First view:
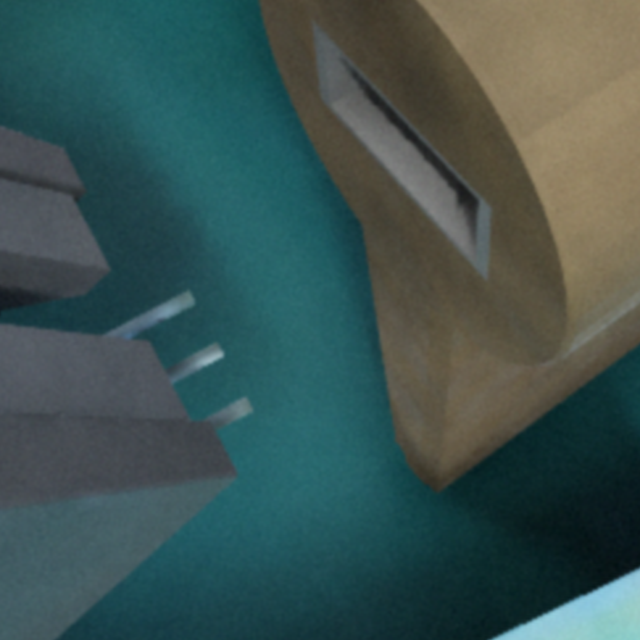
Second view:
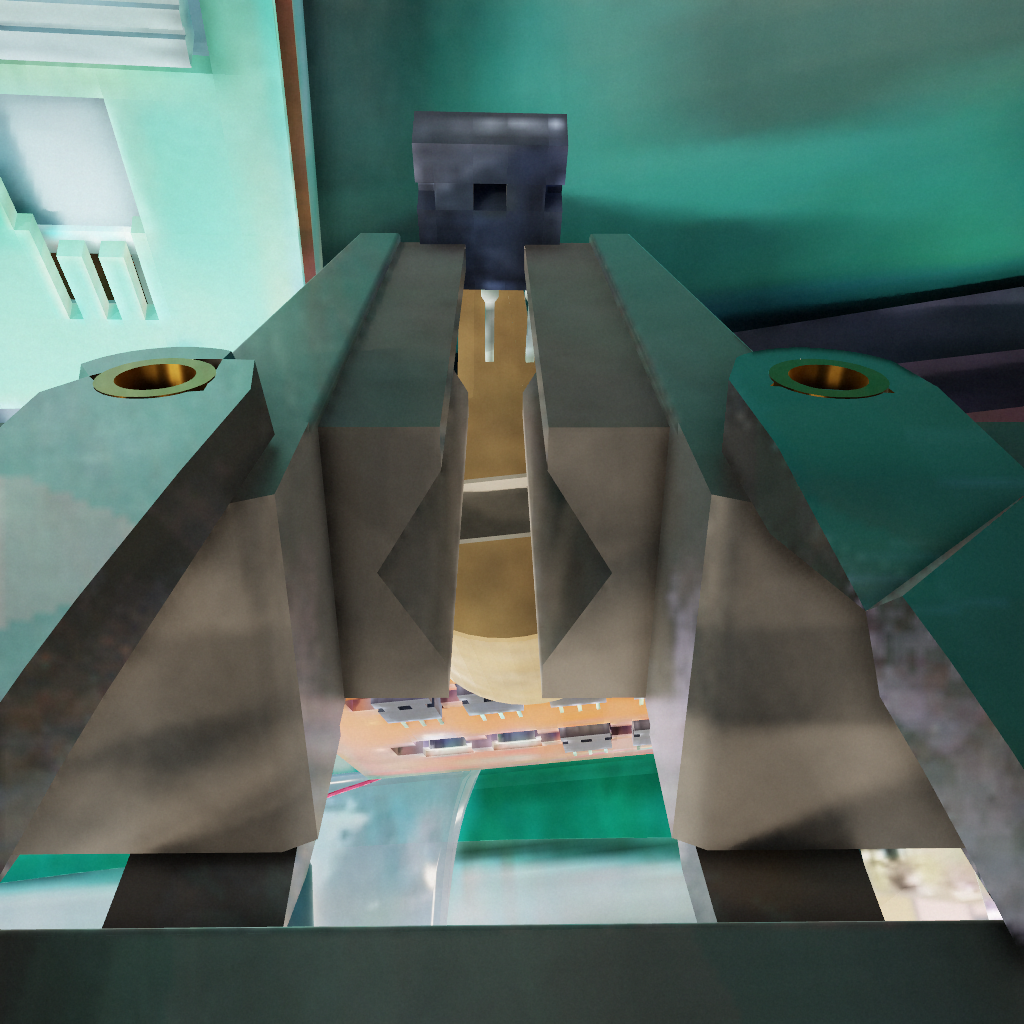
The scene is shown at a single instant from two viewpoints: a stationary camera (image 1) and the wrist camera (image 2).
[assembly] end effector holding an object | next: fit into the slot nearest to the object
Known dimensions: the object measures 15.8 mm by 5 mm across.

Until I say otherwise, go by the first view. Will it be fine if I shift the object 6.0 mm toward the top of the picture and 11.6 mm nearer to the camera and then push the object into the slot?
No. Tilt the object's tail end 4.6° toward the bottom of the picture and 6.7° nearer to the camera, pivoting on its leading end. Roll it 3.7° anticlockwise, as seen from its tail end. Then make that move, and guide it straight in.
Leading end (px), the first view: x=220, y=348
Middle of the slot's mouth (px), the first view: x=398, y=148
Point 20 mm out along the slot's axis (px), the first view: x=181, y=283
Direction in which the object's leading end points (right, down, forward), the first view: [0.86, -0.44, 0.24]
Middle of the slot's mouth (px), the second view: x=506, y=506
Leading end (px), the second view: x=489, y=360
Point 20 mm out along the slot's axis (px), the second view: x=490, y=436
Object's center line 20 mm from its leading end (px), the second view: x=489, y=250
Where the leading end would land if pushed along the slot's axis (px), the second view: x=503, y=430
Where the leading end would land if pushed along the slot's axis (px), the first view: x=399, y=233
